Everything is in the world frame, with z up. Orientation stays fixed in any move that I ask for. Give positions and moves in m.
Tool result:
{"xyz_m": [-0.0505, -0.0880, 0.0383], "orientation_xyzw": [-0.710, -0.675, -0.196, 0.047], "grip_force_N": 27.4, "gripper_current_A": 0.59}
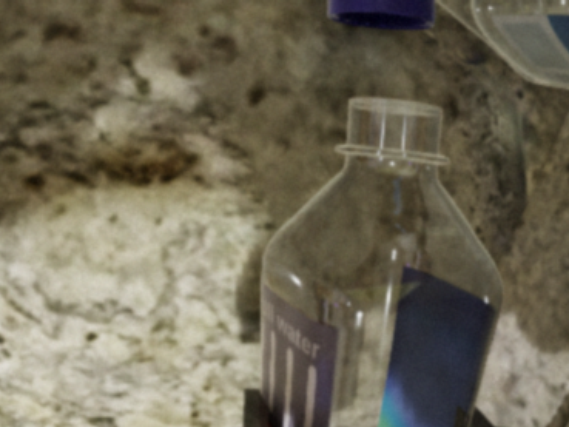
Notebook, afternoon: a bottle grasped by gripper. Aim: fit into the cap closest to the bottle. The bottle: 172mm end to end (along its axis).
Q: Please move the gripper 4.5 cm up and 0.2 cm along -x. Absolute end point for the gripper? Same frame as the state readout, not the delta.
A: [-0.0525, -0.0880, 0.0833]
